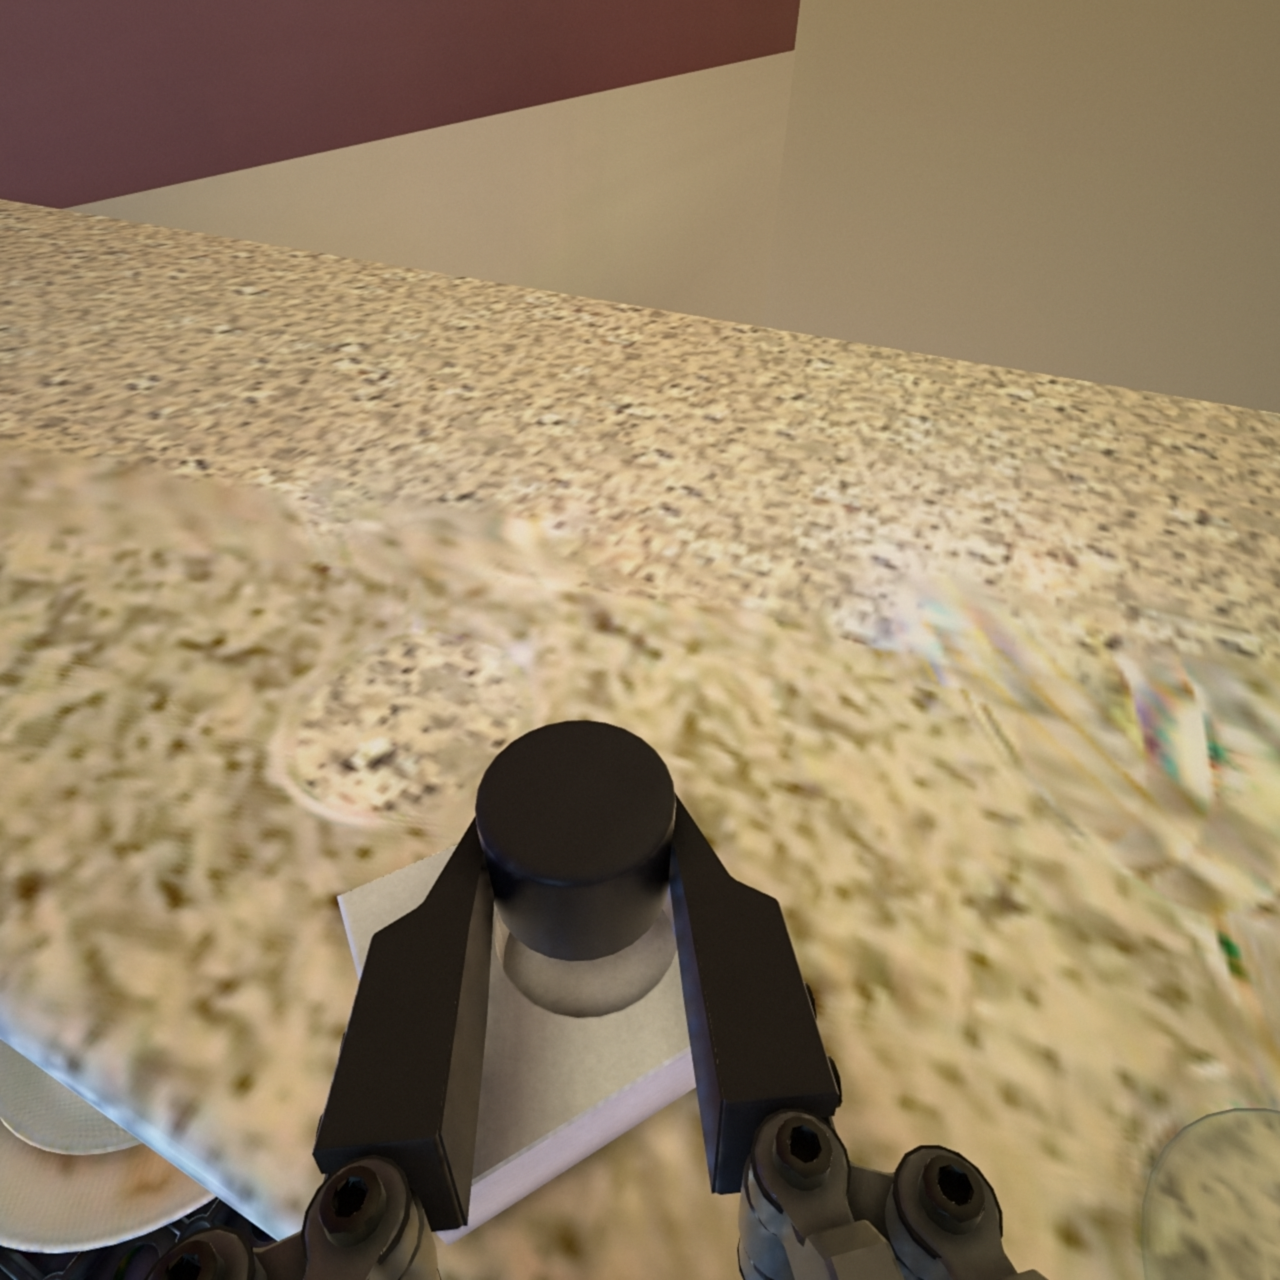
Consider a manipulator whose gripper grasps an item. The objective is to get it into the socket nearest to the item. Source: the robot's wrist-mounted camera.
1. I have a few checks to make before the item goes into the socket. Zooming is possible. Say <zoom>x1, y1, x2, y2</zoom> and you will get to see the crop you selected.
<zoom>400, 700, 840, 1140</zoom>
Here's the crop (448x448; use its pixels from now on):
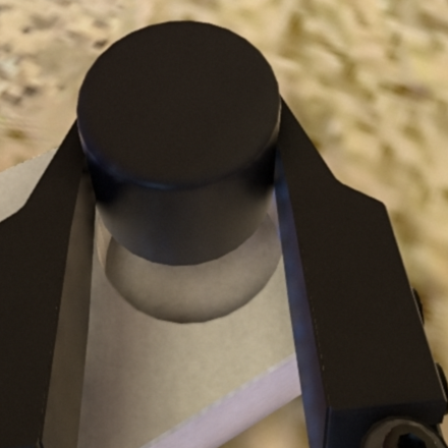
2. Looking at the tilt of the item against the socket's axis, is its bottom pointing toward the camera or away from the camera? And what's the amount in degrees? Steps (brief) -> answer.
Bottom at (185, 177)
20 mm back along its center line: (180, 108)
If it were straight, that would be at (179, 110)
The difference has a component of 1.9 px away from the camera
At about 5.45 px/mm, that's 1.9 / 5.45 = 0.3 mm
Its rear end leans asin(0.3 / 20) = 1° that way, so its bottom points toward the camera
So: 1 degree toward
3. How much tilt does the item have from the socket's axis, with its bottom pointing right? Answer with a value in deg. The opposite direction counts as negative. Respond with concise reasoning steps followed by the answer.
Bottom at (185, 177)
20 mm back along its center line: (180, 108)
If it were straight, that would be at (179, 110)
The difference has a component of 0.6 px right
At about 6.5 px/mm, that's 0.6 / 6.5 = 0.1 mm
Its rear end leans asin(0.1 / 20) = 0° that way
So: 0
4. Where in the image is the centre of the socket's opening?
(191, 223)
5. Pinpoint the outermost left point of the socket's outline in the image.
(95, 234)
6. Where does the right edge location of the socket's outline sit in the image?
(285, 212)
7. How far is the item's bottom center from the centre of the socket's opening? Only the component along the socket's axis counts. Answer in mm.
17.0 mm
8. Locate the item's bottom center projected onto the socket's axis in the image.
(188, 176)
